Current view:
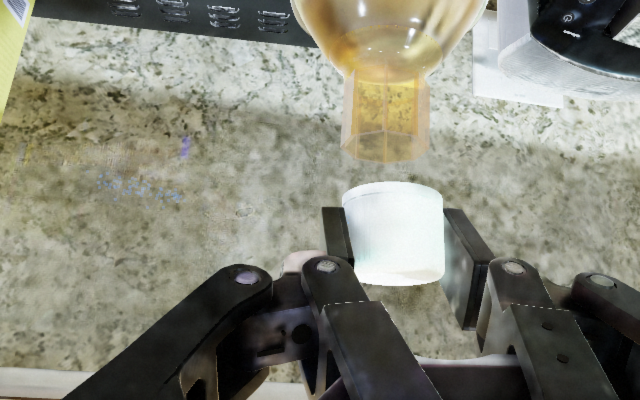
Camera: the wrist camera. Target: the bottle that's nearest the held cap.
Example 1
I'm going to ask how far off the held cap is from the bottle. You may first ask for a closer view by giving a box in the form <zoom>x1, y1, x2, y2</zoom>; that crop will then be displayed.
<zoom>300, 60, 520, 280</zoom>
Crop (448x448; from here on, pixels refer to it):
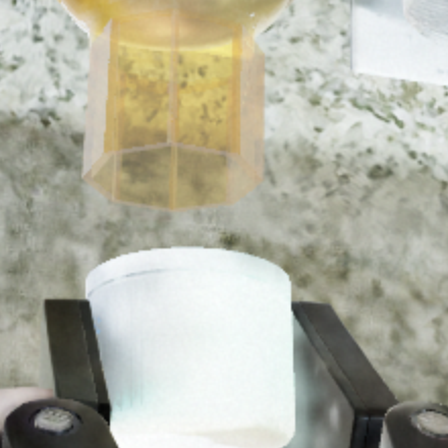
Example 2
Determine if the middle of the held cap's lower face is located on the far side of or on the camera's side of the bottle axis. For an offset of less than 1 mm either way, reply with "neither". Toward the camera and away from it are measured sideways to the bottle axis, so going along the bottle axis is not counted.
Far side
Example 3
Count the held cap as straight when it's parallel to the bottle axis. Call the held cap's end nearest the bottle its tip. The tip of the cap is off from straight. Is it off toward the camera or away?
away
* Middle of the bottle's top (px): x=171, y=180
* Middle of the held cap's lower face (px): x=186, y=284
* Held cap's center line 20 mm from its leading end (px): x=184, y=409
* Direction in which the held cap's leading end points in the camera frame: [0.06, -0.93, 0.36]
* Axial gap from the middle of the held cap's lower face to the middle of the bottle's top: 12.6 mm
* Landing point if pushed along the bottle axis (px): x=187, y=209
